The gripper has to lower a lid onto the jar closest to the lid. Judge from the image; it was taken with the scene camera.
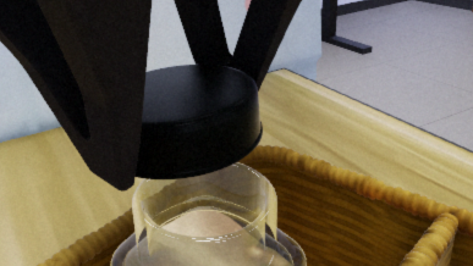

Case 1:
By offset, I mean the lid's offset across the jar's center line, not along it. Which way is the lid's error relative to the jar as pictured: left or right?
Left
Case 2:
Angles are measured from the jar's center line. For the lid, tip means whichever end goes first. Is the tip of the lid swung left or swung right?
It's swung right.
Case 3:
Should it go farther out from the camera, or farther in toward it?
Farther in toward the camera, 9.8 mm.
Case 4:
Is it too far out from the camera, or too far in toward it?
Too far out from the camera, 9.8 mm.
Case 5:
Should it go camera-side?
Yes.
